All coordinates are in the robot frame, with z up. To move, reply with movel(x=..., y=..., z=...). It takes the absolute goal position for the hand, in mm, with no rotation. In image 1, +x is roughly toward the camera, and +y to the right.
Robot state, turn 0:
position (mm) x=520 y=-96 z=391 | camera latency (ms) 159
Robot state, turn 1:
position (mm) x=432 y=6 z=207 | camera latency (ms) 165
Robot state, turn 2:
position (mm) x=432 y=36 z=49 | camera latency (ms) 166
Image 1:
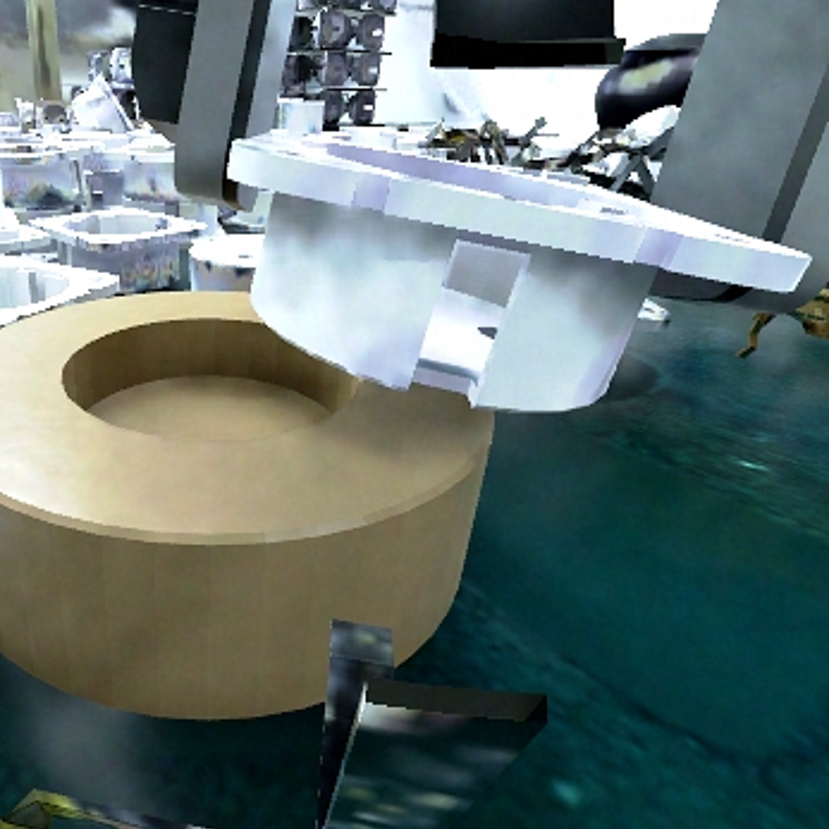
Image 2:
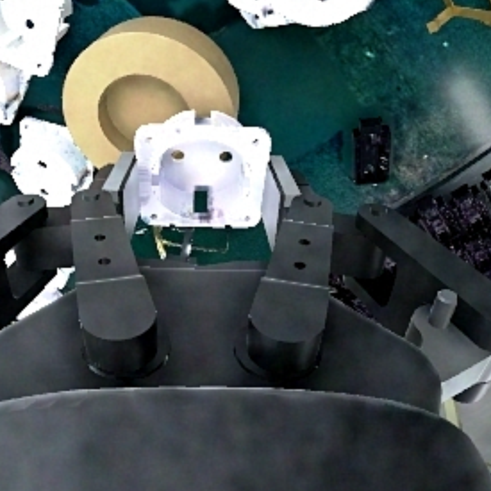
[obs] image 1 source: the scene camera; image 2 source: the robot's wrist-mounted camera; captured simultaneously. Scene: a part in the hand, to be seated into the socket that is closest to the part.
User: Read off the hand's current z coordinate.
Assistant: 49

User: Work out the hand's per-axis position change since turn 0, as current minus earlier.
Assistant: x=-88 y=132 z=-342

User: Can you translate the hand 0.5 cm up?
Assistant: movel(x=432, y=36, z=54)

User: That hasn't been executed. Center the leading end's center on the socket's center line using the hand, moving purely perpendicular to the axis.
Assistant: movel(x=420, y=11, z=49)
